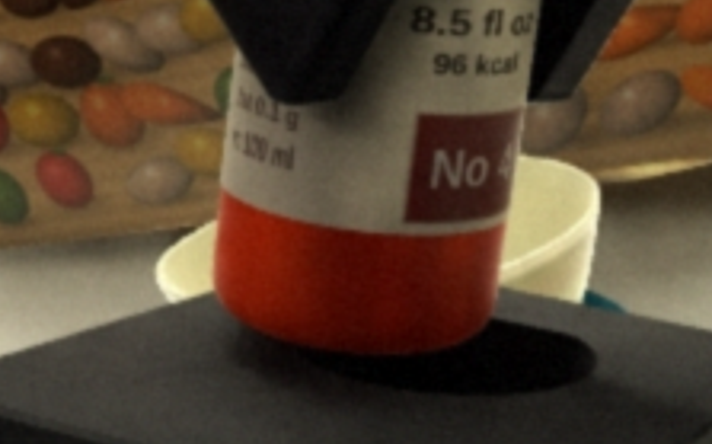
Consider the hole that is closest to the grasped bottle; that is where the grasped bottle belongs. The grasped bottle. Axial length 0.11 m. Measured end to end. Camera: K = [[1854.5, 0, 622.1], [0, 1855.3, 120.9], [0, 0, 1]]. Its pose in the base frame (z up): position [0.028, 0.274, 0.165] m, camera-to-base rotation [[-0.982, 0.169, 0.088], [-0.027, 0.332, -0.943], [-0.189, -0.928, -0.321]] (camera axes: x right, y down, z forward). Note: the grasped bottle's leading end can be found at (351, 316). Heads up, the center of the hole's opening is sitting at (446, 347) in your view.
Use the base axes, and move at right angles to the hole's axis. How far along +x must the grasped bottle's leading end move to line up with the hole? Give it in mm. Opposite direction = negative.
-10.6
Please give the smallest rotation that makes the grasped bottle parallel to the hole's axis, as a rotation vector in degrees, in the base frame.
[2, 3, 1]
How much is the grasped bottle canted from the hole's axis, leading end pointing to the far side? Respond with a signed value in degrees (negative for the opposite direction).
+2
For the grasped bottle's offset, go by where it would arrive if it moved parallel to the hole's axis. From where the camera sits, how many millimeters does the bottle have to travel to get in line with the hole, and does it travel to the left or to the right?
11.2 mm, to the right
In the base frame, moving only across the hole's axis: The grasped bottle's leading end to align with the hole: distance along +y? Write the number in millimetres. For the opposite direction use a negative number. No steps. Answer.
-1.9
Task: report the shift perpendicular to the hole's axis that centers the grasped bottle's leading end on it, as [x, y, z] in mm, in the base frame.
[-10.6, -1.9, -3.5]
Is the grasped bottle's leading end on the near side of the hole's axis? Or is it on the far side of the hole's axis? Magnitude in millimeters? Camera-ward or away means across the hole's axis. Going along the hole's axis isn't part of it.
Near side, 0.7 mm
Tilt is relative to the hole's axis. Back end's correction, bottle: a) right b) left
b
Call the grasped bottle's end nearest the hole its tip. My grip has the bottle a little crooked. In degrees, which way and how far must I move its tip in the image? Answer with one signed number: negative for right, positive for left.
-2°
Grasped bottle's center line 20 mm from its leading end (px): (372, 149)
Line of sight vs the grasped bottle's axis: 72 deg
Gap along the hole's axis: 3.1 mm
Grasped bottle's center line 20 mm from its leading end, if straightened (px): (365, 146)
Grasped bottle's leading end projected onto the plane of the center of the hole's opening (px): (349, 342)
